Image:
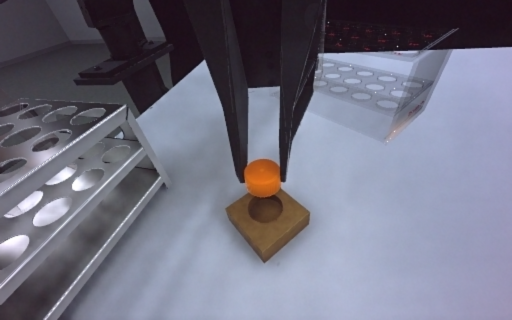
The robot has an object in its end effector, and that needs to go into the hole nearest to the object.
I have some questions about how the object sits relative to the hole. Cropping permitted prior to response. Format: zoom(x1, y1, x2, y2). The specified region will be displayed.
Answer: zoom(220, 140, 320, 240)
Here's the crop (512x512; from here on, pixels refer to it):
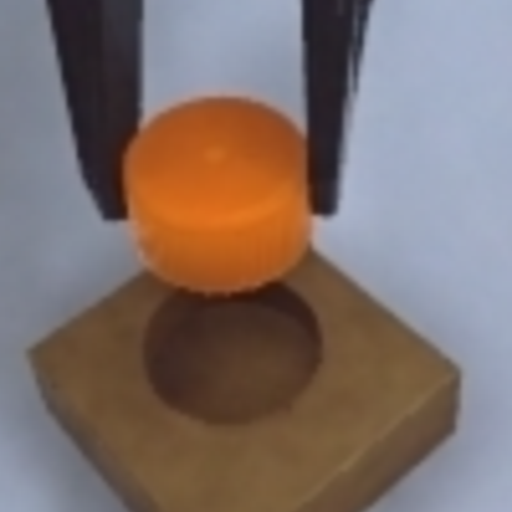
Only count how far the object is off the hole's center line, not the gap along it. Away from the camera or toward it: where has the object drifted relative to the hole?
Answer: Away from it
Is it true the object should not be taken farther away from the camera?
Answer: Yes
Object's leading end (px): x=223, y=221
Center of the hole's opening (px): x=231, y=343
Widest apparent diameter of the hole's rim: 180 px
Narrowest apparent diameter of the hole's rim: 151 px
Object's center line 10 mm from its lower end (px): x=216, y=160
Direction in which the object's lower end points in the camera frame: [0.10, 0.74, 0.66]
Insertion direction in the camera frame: [0.12, 0.73, 0.67]
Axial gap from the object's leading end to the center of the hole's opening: 21 mm
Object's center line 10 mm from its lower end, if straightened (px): x=214, y=161
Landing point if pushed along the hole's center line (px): x=238, y=329
